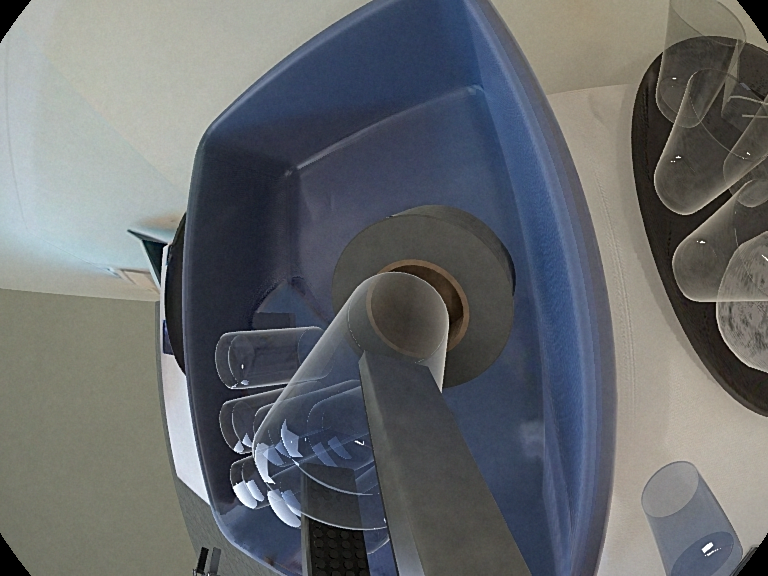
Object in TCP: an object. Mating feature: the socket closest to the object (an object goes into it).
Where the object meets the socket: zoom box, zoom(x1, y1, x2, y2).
zoom(130, 150, 510, 530)
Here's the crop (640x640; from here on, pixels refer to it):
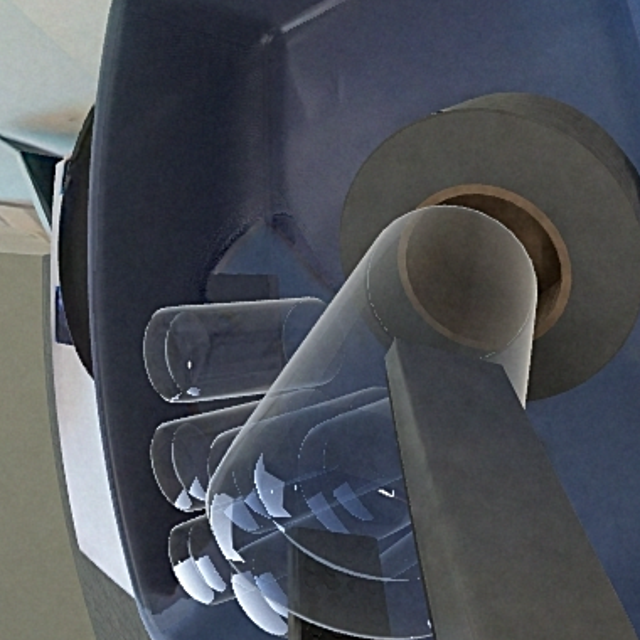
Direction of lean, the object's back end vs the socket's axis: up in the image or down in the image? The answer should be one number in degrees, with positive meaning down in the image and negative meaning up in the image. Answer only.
-3
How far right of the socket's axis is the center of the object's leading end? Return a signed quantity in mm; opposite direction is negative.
-5.9
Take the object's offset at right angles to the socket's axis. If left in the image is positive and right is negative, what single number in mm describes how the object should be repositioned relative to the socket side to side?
-5.9 mm
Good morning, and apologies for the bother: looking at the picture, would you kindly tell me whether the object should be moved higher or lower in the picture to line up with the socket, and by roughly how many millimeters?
Lower, by 2.0 mm
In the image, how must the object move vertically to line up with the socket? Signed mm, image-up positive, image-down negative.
-2.0 mm
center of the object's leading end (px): [449, 288]
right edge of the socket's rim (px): [561, 284]
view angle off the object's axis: 25°
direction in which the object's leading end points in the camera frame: [0.19, -0.30, 0.93]
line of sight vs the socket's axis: 29°
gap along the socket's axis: 21.3 mm
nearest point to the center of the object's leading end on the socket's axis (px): [464, 296]
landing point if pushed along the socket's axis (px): [466, 265]
